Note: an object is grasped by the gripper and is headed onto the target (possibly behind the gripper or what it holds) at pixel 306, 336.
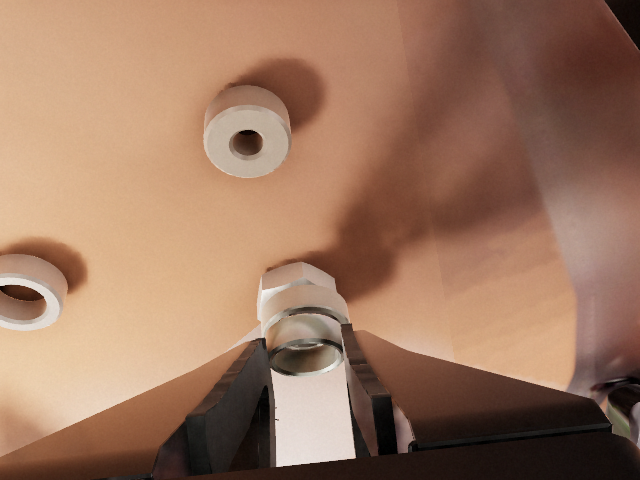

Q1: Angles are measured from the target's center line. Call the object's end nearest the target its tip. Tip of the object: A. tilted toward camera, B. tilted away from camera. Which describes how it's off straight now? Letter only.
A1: A
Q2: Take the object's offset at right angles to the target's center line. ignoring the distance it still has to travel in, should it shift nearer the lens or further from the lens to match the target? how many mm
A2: further from the lens, 8 mm
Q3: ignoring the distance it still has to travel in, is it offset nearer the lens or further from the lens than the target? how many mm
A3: nearer the lens, 8 mm
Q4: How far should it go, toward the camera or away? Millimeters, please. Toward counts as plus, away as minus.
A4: -8 mm
